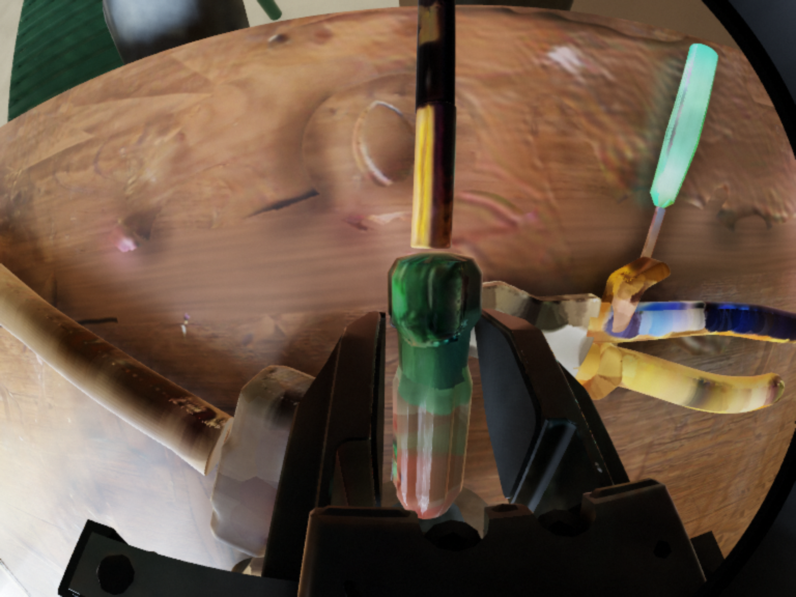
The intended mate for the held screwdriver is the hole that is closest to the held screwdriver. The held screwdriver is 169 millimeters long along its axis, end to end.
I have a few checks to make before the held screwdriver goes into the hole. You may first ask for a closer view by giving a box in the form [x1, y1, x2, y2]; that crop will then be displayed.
[250, 207, 640, 597]
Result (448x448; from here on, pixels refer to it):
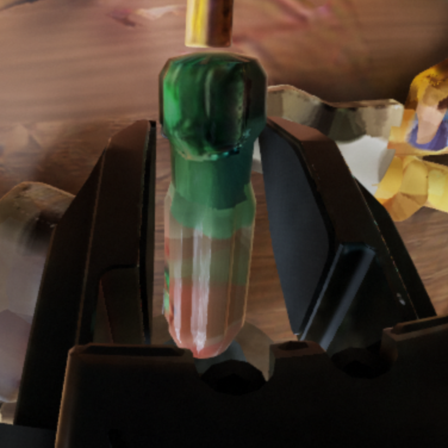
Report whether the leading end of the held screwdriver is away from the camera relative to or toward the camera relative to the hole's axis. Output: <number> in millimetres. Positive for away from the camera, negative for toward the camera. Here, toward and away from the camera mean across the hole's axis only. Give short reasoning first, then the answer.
Leading end at (203, 342), hole at (202, 359)
Gap along the axis ≈ 7.0 mm
Pushed straight in, it lands at (200, 358)
Its miss has a component of 1.1 px away from the camera
Scale that way ≈ 2.23 px/mm
Offset = 1.1 / 2.23 = 0.5 mm
=> 0.5
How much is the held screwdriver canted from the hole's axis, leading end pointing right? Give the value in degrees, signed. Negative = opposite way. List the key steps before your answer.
Leading end at (203, 342)
50 mm back along its center line: (212, 190)
If it were straight, that would be at (223, 190)
The difference has a component of 11.2 px left
At about 4.1 px/mm, that's 11.2 / 4.1 = 2.7 mm
Its rear end leans asin(2.7 / 50) = 3° that way, so its leading end points right
=> 3
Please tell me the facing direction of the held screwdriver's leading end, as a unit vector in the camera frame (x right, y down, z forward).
[-0.01, 0.97, 0.23]
